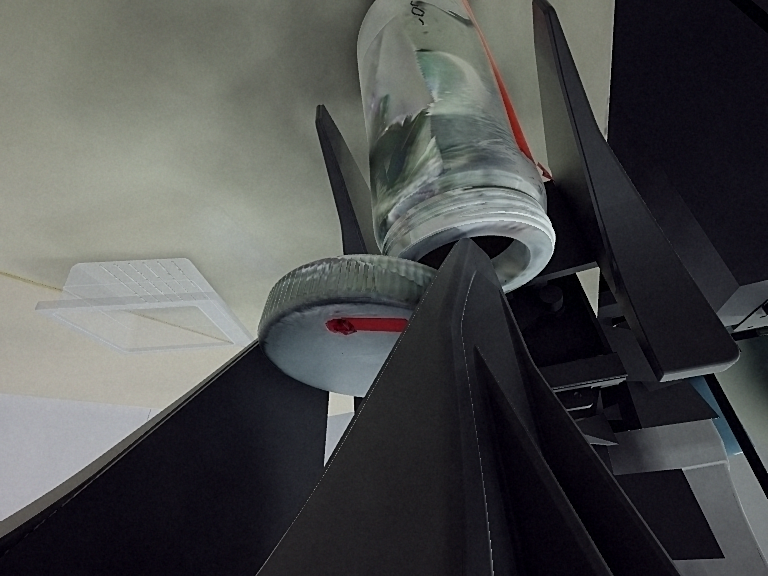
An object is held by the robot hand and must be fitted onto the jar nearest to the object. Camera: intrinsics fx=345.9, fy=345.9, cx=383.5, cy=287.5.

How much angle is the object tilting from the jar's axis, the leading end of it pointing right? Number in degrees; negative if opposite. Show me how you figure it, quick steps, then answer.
Leading end at (373, 322)
10 mm back along its center line: (370, 359)
If it were straight, that would be at (376, 361)
The difference has a component of 4.9 px left
At about 4.17 px/mm, that's 4.9 / 4.17 = 1.2 mm
Its tail end leans asin(1.2 / 10) = 7° that way, so its leading end points right
Answer: 7
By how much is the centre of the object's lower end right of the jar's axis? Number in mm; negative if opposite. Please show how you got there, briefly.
Leading end at (373, 322), jar at (467, 272)
Gap along the axis ≈ 12.8 mm
Pushed straight on, it lands at (370, 279)
Its miss has a component of 97.8 px left
Scale that way ≈ 3.69 px/mm
Offset = 97.8 / 3.69 = 26.5 mm
Answer: -26.5
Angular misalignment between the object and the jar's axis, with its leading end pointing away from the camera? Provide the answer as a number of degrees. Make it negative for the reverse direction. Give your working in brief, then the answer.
Leading end at (373, 322)
10 mm back along its center line: (370, 359)
If it were straight, that would be at (376, 361)
The difference has a component of 2.4 px closer to the camera
At about 1.4 px/mm, that's 2.4 / 1.4 = 1.7 mm
Its tail end leans asin(1.7 / 10) = 10° that way, so its leading end points farther from the camera
Answer: 10
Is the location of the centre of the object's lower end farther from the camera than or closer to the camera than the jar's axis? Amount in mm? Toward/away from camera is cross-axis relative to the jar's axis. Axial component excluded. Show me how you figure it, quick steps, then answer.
Leading end at (373, 322), jar at (467, 272)
Gap along the axis ≈ 12.8 mm
Pushed straight on, it lands at (370, 279)
Its miss has a component of 8.9 px closer to the camera
Scale that way ≈ 1.8 px/mm
Offset = 8.9 / 1.8 = 4.9 mm
Answer: Closer, 4.9 mm
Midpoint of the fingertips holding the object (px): (379, 283)
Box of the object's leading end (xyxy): [267, 251, 480, 366]
